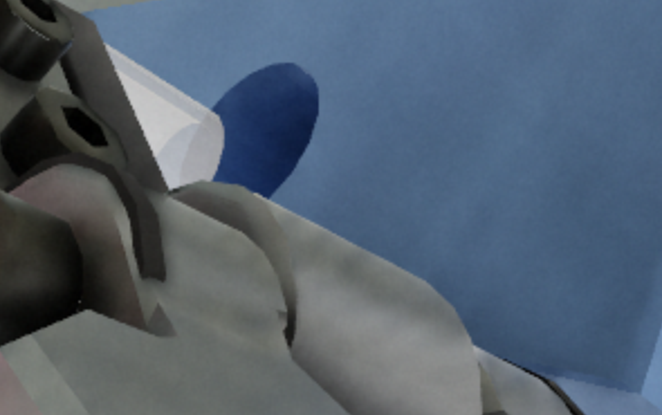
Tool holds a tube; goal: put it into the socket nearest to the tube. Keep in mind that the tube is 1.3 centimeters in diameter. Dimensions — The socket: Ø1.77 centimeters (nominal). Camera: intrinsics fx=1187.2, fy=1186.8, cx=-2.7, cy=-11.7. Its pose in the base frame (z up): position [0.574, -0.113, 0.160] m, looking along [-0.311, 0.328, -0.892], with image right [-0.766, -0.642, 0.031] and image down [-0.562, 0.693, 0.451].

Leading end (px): [177, 168]
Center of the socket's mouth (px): [245, 141]
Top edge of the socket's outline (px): [301, 65]
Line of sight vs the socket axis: 58°
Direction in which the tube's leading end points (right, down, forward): [0.81, 0.51, 0.30]
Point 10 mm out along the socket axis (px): [168, 84]
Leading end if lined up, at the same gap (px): [230, 130]
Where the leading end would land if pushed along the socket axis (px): [193, 180]
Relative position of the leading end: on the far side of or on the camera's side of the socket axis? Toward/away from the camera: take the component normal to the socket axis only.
Far side
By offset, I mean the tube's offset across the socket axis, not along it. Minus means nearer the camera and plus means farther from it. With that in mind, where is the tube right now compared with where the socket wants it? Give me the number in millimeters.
+3.5 mm
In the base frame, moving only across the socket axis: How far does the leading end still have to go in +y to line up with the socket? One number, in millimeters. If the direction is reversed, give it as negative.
-6.8
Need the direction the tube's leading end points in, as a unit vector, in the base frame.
[-1.00, -0.07, -0.01]
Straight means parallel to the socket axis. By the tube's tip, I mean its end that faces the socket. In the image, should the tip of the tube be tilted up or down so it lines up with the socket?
down
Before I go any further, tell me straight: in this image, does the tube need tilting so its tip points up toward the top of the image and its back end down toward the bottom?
No
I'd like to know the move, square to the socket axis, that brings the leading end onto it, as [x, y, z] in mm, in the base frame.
[0.0, -6.8, 1.2]
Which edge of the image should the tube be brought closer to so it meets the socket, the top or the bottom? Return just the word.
top
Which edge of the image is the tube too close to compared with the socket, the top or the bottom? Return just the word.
bottom
